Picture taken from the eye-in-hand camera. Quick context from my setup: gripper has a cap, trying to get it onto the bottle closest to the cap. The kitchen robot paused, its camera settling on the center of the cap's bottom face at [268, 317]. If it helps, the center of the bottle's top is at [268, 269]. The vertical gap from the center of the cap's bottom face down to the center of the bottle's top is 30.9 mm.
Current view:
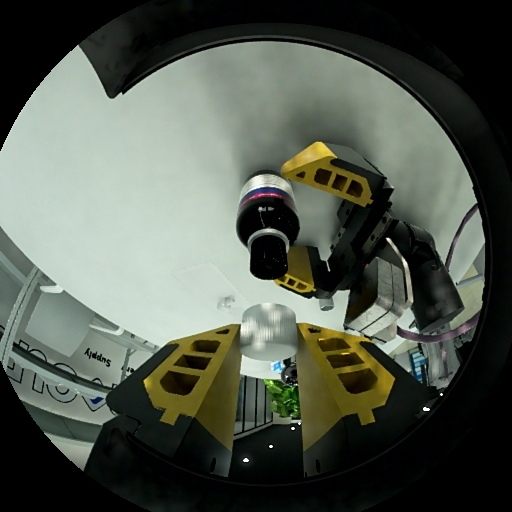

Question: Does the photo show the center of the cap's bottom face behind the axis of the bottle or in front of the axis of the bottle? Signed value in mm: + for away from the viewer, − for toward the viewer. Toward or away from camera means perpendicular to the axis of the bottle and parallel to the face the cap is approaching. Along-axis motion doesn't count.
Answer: 0

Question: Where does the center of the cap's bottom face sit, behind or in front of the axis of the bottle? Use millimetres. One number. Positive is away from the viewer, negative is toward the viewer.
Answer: 0

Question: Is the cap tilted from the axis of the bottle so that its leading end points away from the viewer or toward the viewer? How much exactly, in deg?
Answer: away, 7.6°
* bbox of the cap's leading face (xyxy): [242, 302, 295, 329]
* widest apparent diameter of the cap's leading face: 53 px
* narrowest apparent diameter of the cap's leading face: 27 px
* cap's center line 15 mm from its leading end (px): [268, 344]
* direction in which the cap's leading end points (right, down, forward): [0.05, -0.66, 0.75]
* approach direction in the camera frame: [0.03, -0.75, 0.66]
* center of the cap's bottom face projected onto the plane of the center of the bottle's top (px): [268, 270]
